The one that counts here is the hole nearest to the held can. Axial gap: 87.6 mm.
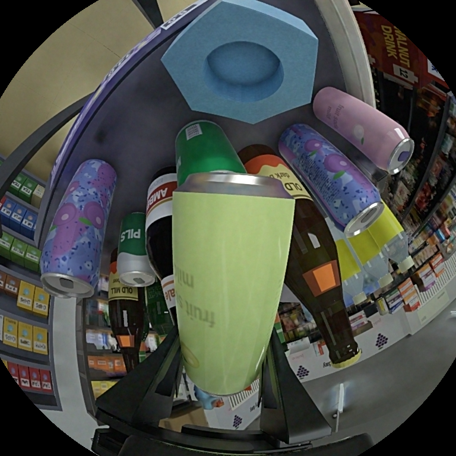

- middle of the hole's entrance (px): (242, 75)
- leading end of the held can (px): (235, 177)
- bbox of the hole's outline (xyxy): [201, 41, 283, 102]
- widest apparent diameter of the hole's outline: 82 px
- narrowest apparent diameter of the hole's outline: 61 px
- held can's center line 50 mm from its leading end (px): (228, 273)
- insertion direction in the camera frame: [0.07, -0.99, 0.14]
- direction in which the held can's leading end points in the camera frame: [0.06, -0.98, -0.20]
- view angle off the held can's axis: 86 degrees
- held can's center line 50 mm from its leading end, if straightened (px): (227, 284)
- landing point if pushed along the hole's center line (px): (241, 74)
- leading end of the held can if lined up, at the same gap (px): (237, 178)

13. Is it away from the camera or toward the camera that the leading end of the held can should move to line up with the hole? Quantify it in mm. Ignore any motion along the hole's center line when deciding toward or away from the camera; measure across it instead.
away, 0.8 mm

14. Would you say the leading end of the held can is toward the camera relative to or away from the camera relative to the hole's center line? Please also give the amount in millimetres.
toward, 0.8 mm

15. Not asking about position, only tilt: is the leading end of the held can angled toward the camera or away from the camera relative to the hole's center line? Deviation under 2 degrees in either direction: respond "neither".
toward

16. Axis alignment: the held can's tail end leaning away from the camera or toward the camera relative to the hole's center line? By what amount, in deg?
away, 20 degrees
